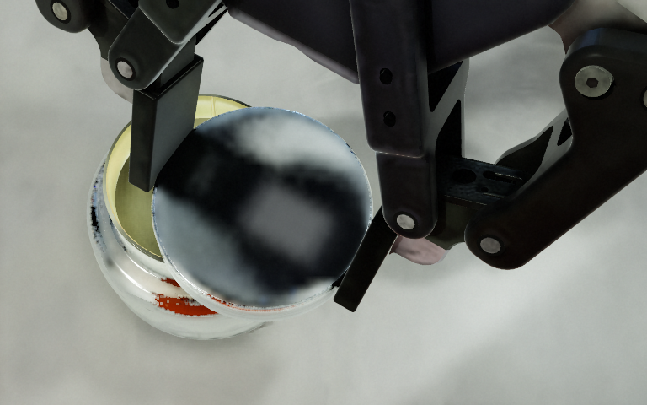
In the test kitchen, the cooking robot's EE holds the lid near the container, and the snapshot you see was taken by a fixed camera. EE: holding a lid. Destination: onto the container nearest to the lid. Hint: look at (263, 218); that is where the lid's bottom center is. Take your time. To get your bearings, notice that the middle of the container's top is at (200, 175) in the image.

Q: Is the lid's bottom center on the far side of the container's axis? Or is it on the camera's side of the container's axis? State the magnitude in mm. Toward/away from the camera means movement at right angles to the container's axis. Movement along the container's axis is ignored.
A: 15.8 mm to the camera's side
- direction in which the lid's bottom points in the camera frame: [-0.10, 0.38, 0.92]
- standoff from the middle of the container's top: 1.4 mm
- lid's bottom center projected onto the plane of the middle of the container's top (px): (263, 219)
